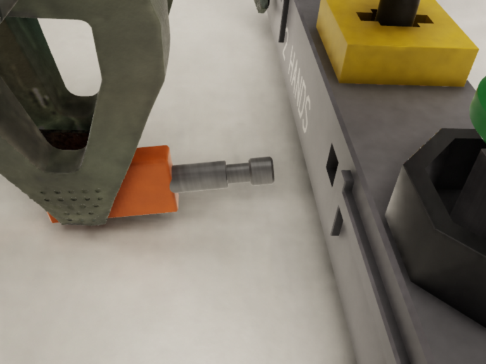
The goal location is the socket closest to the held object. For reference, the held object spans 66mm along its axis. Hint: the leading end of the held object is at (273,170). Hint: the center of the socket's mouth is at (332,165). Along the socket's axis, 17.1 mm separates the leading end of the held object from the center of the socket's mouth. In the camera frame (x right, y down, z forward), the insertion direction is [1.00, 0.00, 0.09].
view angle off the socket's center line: 75 degrees

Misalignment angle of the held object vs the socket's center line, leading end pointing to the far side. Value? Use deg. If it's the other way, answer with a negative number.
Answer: -5

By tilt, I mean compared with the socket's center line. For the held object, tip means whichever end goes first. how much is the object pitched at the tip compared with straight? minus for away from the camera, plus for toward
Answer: +5°
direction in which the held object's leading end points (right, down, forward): [1.00, -0.09, 0.00]
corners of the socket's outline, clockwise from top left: (331,142), (338,162), (332,188), (326,167)
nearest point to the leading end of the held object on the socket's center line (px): (273,164)
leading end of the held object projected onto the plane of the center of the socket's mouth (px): (331,170)
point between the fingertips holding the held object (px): (87,208)
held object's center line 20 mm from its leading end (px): (203,176)

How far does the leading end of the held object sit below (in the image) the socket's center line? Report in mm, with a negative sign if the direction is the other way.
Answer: +1.6

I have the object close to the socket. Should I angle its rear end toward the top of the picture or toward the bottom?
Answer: Top

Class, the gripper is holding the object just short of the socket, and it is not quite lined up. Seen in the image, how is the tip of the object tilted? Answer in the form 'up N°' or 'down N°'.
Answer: up 6°
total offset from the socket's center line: 1.6 mm
